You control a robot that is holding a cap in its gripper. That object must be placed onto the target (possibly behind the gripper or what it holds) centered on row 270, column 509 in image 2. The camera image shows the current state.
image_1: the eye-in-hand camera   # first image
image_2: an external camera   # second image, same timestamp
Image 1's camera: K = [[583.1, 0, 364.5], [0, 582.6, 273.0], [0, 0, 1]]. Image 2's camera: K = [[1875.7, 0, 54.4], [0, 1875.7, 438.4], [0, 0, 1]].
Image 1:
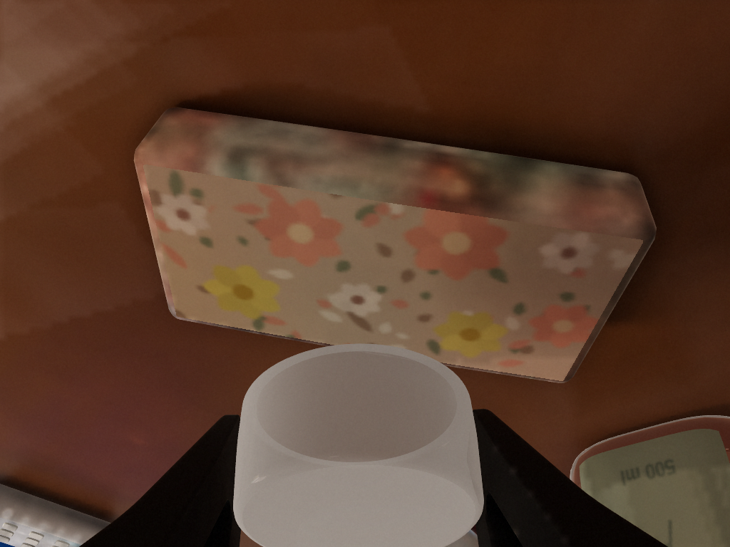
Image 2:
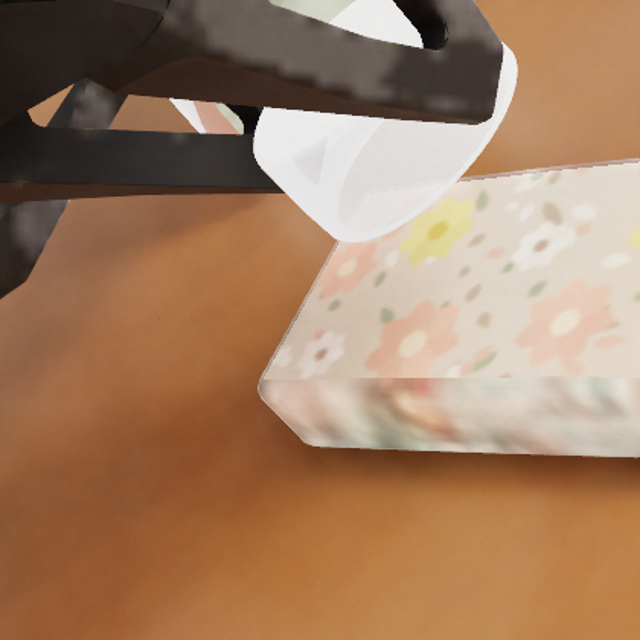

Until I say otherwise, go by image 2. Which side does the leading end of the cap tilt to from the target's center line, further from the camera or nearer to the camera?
nearer
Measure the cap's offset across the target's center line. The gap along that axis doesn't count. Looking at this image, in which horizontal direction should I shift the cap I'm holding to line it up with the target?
To the left.
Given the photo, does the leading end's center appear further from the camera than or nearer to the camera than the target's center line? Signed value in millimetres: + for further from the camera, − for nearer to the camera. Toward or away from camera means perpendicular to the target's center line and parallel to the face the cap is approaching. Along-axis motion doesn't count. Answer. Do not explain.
1.4
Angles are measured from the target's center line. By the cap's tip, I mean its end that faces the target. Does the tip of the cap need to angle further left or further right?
Further left
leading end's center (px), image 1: x=357, y=413
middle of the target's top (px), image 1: x=378, y=287
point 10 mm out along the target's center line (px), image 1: x=373, y=319
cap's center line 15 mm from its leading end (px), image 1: x=358, y=487
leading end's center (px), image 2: x=419, y=144
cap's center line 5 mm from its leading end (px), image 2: x=400, y=126
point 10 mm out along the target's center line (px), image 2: x=480, y=235
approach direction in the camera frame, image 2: [0.64, 0.59, 0.49]
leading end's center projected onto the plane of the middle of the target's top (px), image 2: x=515, y=260
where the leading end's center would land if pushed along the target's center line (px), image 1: x=376, y=294
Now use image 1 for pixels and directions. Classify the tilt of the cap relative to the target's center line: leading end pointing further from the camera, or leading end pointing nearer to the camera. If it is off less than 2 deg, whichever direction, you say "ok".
ok
